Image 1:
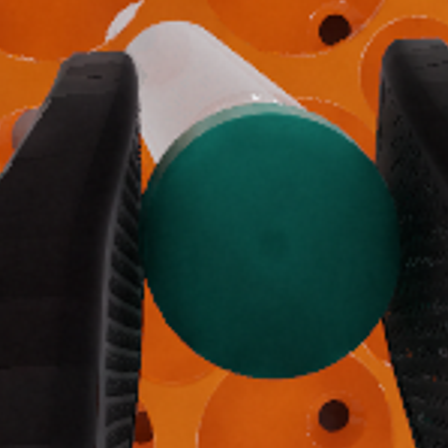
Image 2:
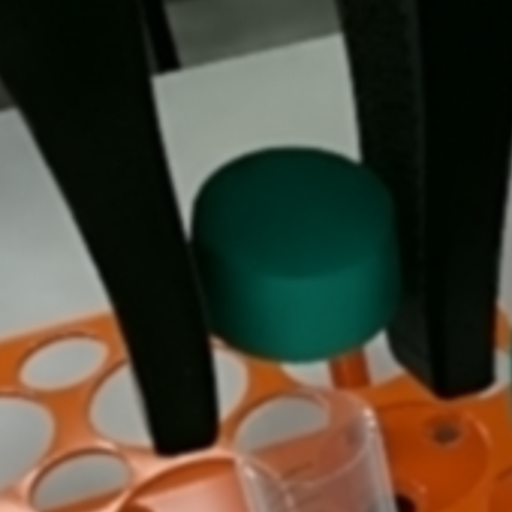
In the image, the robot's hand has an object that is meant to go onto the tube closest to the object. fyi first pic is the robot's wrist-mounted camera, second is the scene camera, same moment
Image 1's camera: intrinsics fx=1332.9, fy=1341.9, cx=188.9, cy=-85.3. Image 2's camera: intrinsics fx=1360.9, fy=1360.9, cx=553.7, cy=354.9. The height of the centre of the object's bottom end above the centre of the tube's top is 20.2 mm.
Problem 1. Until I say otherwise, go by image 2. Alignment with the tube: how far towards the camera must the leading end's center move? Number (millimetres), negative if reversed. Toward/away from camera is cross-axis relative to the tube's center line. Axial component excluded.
0.1
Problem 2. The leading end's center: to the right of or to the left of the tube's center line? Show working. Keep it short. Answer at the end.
Leading end at x=296, y=288, tube at x=305, y=435
Gap along the axis ≈ 20.2 mm
Pushed straight on, it lands at x=330, y=428
Its miss has a component of 25.6 px to the right
Scale that way ≈ 8.97 px/mm
Offset = 25.6 / 8.97 = 2.9 mm
Final answer: right
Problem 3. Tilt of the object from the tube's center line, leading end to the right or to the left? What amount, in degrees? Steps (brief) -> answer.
Leading end at x=296, y=288
10 mm back along its center line: x=294, y=217
If it were straight, that would be at x=277, y=209
The difference has a component of 14.9 px to the right
At about 10.26 px/mm, that's 14.9 / 10.26 = 1.5 mm
Its back end leans asin(1.5 / 10) = 9° that way, so its leading end points to the left
Final answer: left, 9 degrees
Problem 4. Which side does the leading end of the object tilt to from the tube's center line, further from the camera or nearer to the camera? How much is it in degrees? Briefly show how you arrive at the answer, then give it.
Leading end at x=296, y=288
10 mm back along its center line: x=294, y=217
If it were straight, that would be at x=277, y=209
The difference has a component of 9.8 px nearer to the camera
At about 5.56 px/mm, that's 9.8 / 5.56 = 1.8 mm
Its back end leans asin(1.8 / 10) = 10° that way, so its leading end points further from the camera
Final answer: further, 10 degrees
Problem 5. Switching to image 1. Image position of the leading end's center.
x=264, y=231
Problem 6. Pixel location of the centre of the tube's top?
x=253, y=174
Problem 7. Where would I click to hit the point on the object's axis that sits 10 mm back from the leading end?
x=271, y=243
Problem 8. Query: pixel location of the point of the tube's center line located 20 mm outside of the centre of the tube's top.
x=297, y=230
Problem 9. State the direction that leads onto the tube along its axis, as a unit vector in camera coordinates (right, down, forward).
[-0.14, -0.05, 0.99]
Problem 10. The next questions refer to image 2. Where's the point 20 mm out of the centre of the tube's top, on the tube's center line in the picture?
x=269, y=296
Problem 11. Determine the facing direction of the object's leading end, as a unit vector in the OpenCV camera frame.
[-0.12, 0.66, 0.74]
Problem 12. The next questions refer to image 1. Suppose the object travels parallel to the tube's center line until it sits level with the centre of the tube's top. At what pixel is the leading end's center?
x=225, y=174
